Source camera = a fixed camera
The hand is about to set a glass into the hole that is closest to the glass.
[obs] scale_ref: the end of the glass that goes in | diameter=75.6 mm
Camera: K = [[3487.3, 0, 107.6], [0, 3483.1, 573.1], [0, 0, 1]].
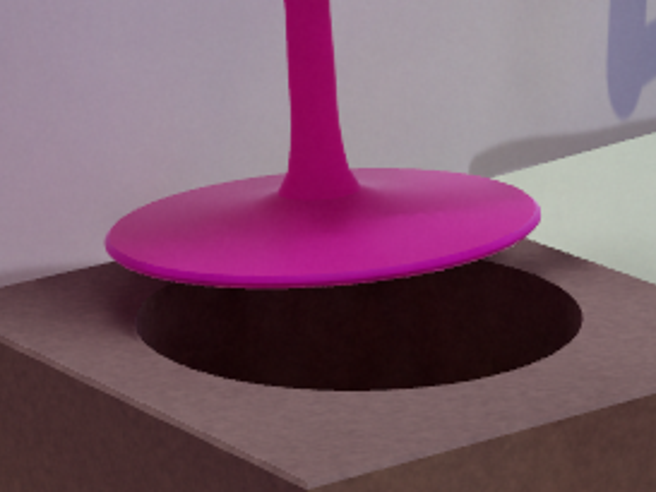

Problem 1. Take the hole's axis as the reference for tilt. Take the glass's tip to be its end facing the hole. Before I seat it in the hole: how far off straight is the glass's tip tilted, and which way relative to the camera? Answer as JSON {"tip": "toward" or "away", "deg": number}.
{"tip": "toward", "deg": 3}

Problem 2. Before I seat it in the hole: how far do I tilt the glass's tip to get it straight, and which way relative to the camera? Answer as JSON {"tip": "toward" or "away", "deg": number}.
{"tip": "away", "deg": 3}

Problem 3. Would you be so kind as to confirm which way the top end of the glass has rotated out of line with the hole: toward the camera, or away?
Away

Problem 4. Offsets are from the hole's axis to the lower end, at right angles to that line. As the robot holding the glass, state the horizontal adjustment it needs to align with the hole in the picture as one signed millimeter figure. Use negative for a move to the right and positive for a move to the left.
-6.1 mm

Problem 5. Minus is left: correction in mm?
6.1 mm

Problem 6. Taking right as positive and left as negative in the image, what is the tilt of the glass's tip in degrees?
3°

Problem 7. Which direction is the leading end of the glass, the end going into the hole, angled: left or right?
right

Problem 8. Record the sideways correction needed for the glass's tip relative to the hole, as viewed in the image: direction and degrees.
Left, 3°

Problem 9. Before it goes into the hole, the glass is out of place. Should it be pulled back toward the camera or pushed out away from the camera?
Pulled back
